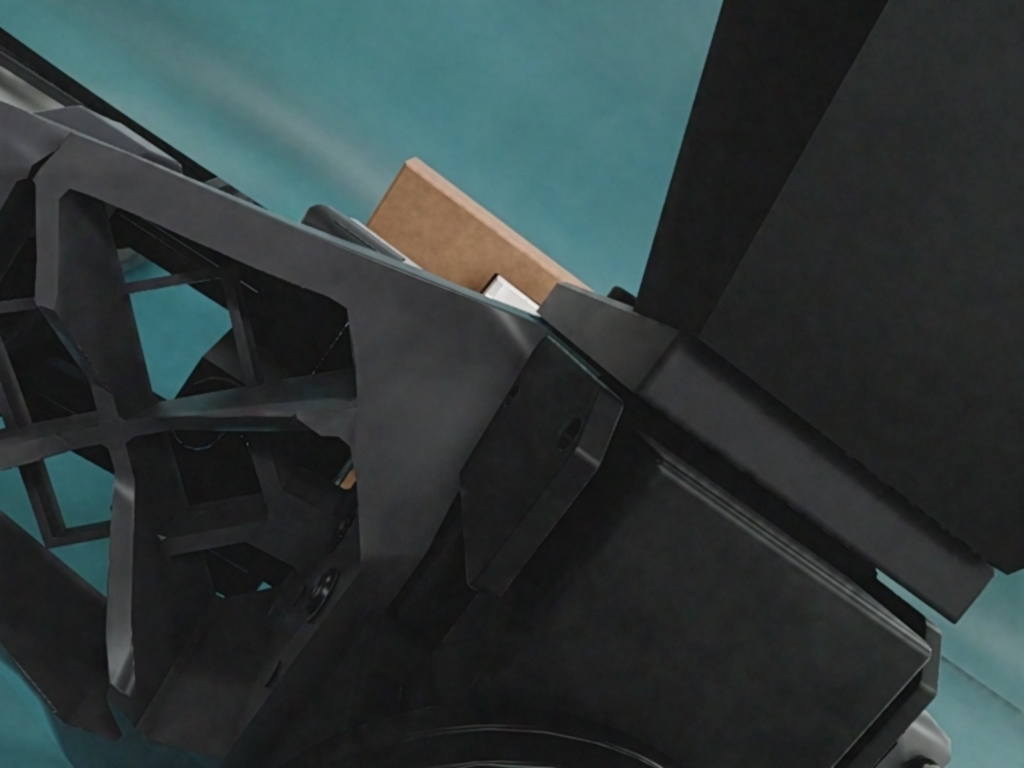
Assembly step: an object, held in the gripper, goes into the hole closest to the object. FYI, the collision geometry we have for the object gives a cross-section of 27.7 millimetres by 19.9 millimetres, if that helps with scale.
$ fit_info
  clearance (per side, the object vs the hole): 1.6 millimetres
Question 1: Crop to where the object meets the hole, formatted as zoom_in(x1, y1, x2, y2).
zoom_in(330, 160, 610, 440)
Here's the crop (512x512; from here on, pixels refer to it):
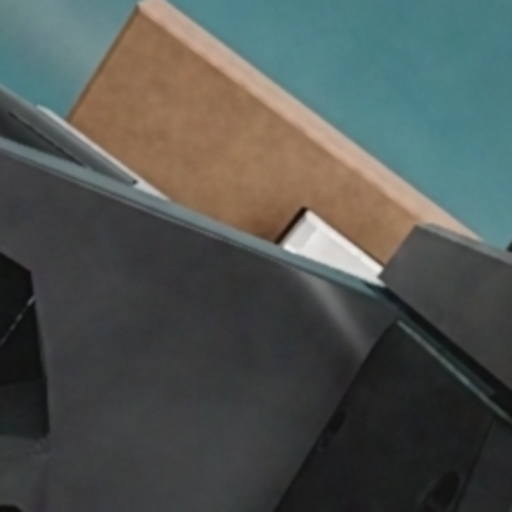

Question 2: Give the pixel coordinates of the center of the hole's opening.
(301, 317)

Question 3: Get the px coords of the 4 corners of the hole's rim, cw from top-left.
(299, 202), (413, 286), (302, 422), (192, 347)

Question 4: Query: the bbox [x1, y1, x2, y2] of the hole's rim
[192, 202, 413, 422]

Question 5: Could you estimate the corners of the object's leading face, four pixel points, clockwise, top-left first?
(304, 207), (405, 284), (298, 410), (200, 340)

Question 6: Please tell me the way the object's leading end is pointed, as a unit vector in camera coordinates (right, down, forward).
[0.03, -0.40, 0.92]

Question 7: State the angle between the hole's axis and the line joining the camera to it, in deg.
20 deg

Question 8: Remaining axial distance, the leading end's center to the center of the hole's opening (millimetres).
6 mm

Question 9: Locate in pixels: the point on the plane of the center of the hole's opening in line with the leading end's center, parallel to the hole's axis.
(303, 300)

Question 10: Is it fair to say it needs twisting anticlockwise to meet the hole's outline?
Yes

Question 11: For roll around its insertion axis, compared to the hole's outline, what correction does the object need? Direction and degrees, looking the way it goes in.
Counterclockwise 2°

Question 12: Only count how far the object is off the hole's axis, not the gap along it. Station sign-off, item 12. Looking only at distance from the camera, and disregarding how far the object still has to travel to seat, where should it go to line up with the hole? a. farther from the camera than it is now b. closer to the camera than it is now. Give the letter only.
a

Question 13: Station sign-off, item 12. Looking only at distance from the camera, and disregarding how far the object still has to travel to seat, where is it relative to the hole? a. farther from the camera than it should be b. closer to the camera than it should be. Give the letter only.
b

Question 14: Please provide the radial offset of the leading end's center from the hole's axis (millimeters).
3 mm
